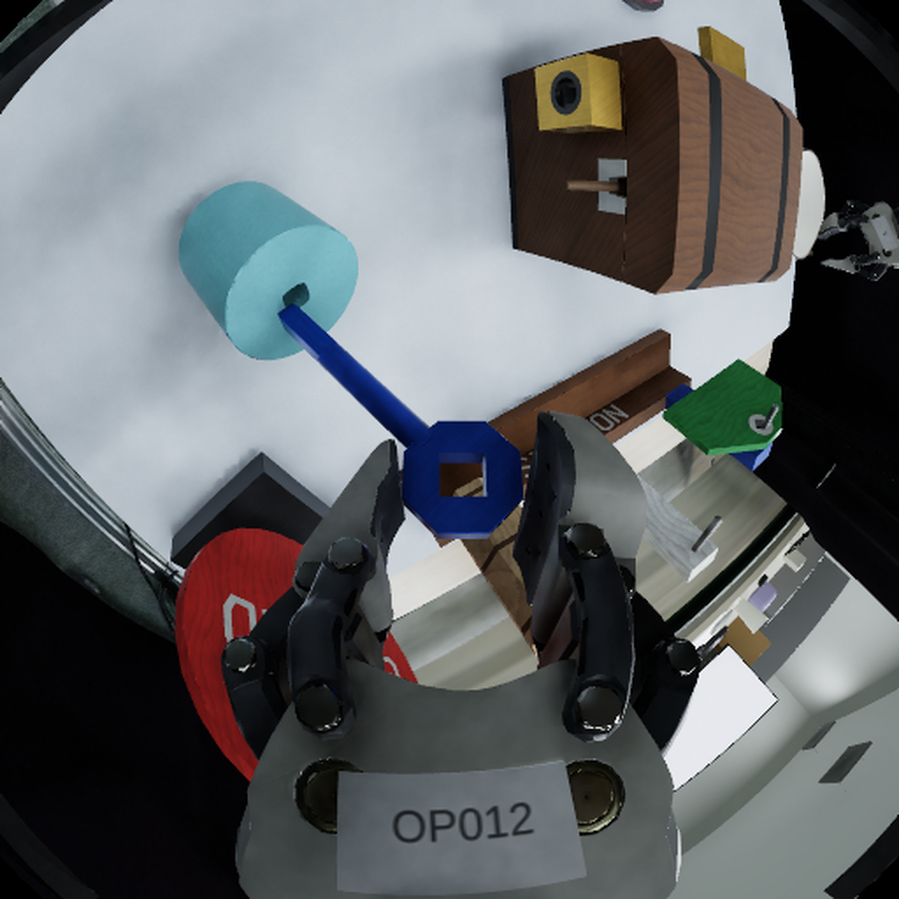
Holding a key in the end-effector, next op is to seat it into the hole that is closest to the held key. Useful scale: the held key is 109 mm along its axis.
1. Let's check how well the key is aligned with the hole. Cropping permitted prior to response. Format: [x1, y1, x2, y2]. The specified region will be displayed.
[190, 210, 370, 390]
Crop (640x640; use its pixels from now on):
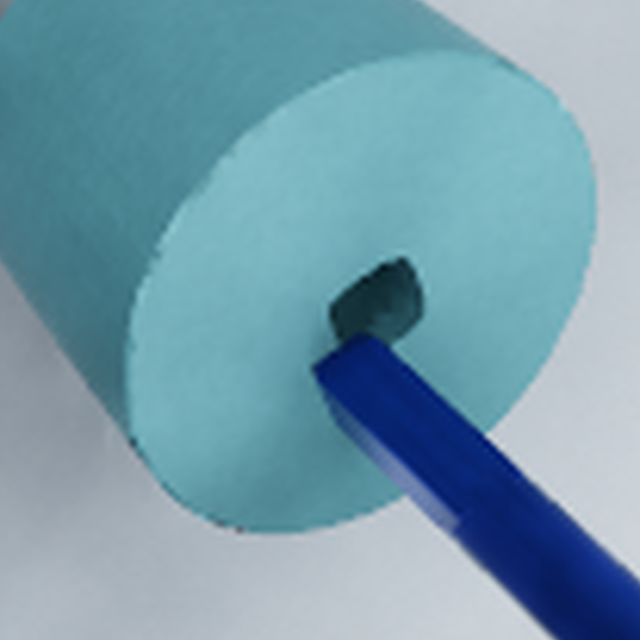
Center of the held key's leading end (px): [341, 367]
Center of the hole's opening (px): [378, 310]
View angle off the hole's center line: 45°
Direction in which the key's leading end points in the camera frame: [-0.71, -0.65, 0.26]
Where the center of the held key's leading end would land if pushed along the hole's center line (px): [330, 355]
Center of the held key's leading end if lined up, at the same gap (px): [389, 321]
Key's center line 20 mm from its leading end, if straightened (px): [437, 467]
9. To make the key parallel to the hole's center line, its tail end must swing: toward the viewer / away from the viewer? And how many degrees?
Toward, 1°
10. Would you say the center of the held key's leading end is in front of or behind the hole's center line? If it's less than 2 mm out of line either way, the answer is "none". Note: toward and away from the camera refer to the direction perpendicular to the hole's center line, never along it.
none
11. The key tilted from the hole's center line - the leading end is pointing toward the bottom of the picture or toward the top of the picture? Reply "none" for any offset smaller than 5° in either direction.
none
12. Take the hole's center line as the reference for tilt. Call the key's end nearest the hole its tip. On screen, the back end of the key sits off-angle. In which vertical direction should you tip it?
Down
